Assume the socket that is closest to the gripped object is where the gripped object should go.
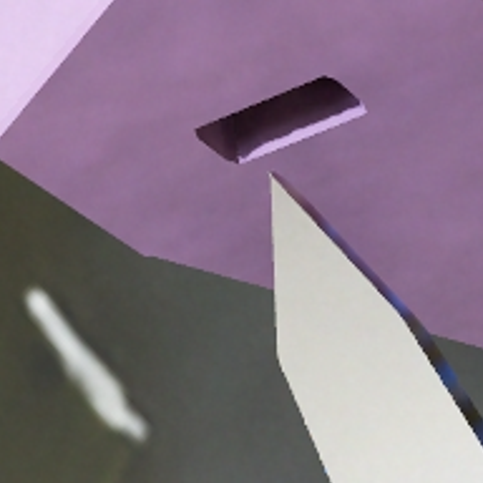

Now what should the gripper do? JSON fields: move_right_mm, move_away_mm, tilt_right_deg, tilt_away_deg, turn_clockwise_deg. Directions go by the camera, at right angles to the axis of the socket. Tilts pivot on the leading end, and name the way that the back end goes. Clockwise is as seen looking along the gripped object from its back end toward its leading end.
{"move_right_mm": 0.6, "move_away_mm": 2.4, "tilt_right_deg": -12, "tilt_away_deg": 5, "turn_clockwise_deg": 3}
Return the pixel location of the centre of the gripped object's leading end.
x=279, y=175
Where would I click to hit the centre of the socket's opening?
x=280, y=121
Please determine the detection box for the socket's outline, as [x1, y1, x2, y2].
[188, 73, 371, 166]
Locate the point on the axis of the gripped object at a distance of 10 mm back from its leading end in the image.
x=327, y=289
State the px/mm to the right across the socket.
13.8
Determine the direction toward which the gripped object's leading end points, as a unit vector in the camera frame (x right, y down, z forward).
[-0.31, -0.71, 0.63]
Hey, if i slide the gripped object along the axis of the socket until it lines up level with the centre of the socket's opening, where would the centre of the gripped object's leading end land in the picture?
x=268, y=105
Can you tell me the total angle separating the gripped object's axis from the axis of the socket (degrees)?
13
